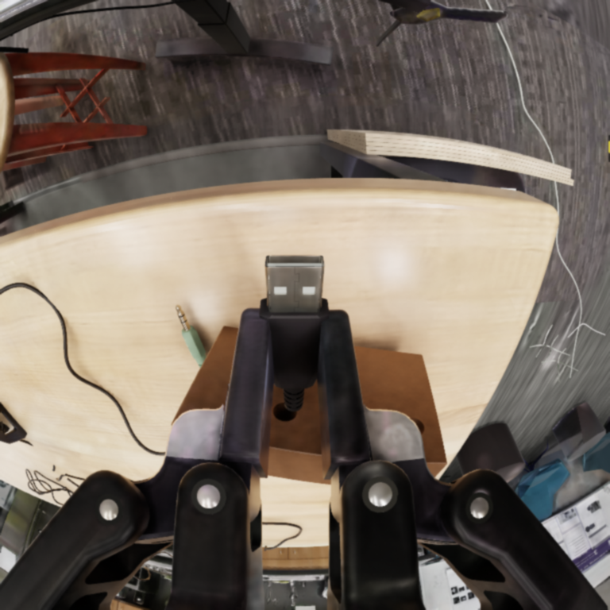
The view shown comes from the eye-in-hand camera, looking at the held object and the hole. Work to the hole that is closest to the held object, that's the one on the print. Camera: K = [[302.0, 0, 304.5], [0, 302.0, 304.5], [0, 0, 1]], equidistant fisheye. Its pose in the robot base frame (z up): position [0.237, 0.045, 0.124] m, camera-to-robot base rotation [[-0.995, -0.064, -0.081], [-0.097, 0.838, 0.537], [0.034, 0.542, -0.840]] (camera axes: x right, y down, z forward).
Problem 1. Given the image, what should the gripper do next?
Tilt the held object's back end 3° right and 9° away from the camera, pivoting on its leading end. Shift the held object 3 mm left and 6 mm away from the camera. Then slide it straight in.
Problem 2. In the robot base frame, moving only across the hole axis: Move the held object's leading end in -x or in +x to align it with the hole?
+x
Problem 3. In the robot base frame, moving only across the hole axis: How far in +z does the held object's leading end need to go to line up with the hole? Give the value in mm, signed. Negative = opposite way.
-6
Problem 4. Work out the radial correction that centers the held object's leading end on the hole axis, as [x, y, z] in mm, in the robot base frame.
[2.4, 0.0, -6.0]
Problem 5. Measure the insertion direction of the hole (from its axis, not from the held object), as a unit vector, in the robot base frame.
[0.00, 1.00, 0.00]
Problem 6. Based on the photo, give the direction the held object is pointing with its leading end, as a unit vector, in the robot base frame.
[-0.07, 0.99, -0.15]
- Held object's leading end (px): x=293, y=404
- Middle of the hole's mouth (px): x=285, y=411
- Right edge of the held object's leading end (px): x=303, y=404
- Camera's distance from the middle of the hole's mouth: 11.9 cm
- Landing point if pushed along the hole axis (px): x=291, y=424
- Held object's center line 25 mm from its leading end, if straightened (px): x=300, y=349
